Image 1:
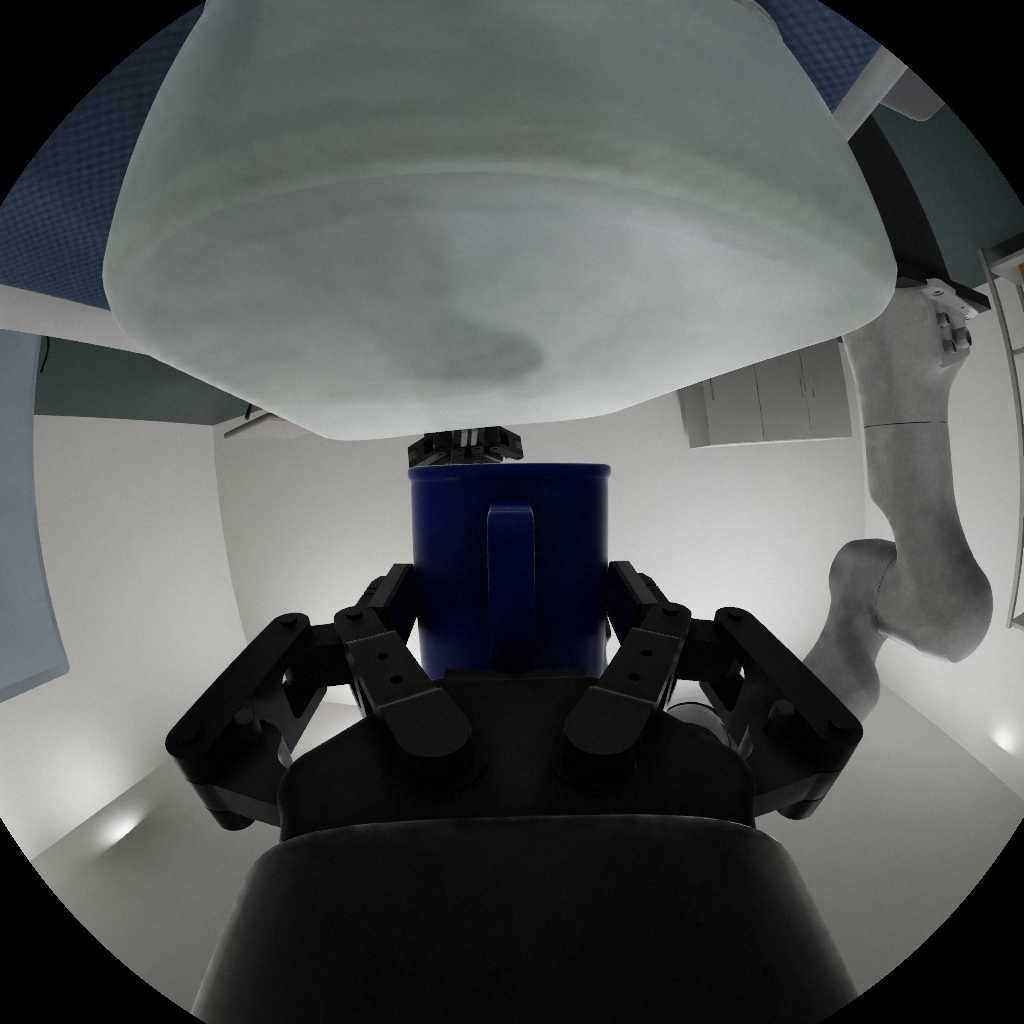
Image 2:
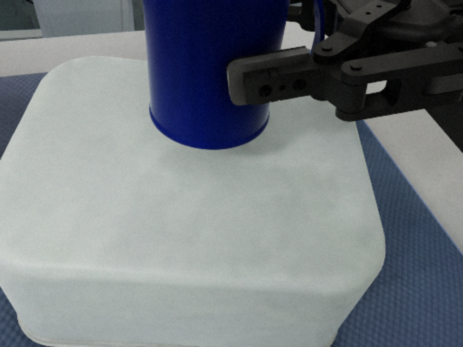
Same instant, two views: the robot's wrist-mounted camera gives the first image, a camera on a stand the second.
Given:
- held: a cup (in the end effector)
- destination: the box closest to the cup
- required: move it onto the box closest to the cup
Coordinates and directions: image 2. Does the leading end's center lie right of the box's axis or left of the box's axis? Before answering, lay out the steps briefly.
Leading end at [209, 111], box at [195, 145]
Gap along the axis ≈ 29.3 mm
Pushed straight on, it lands at [206, 143]
Its miss has a component of 10.6 px right
Scale that way ≈ 1.5 px/mm
Offset = 10.6 / 1.5 = 7.1 mm
Answer: Right

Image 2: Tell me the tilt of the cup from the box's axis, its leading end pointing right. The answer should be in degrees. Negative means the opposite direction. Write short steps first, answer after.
Leading end at [209, 111]
50 mm back along its center line: [214, 34]
If it were straight, that would be at [216, 38]
The difference has a component of 2.5 px left
At about 1.92 px/mm, that's 2.5 / 1.92 = 1.3 mm
Its tail end leans asin(1.3 / 50) = 1° that way, so its leading end points right
Answer: 1

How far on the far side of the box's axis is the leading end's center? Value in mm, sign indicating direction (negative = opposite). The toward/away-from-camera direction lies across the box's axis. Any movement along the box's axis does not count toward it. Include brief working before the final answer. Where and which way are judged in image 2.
Image 2: leading end at [209, 111], box at [195, 145]
Image 1: leading end at [509, 465], box at [504, 390]
Let g be the gap along the axis, d the offset away from image 2's camera, and s the offset to the right in image 2
s ≈ 7.1 mm
In image 2 it looks 21.9 mm out along the axis: 0.68 g + 0.73 d - 0.01 s = 21.9
In image 1 it looks 27.2 mm out along the axis: 0.98 g - 0.04 d - 0.2 s = 27.2
Solving: g = 29.3 mm, d = 2.8 mm
Answer: 2.8

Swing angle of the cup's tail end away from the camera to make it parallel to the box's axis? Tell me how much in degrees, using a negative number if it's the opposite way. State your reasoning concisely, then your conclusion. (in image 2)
If it were straight, the cup would be seen about 48° from end-on
It's seen about 53° from end-on
Its tail end leans 53 - 48 = 5° farther from the camera, so its leading end points closer to the camera
Answer: -5
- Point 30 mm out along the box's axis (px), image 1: [512, 467]
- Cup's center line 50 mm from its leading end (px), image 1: [511, 598]
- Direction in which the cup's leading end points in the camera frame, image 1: [-0.01, -1.00, -0.10]
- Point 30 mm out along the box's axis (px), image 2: [198, 112]
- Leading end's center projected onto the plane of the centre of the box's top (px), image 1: [500, 386]
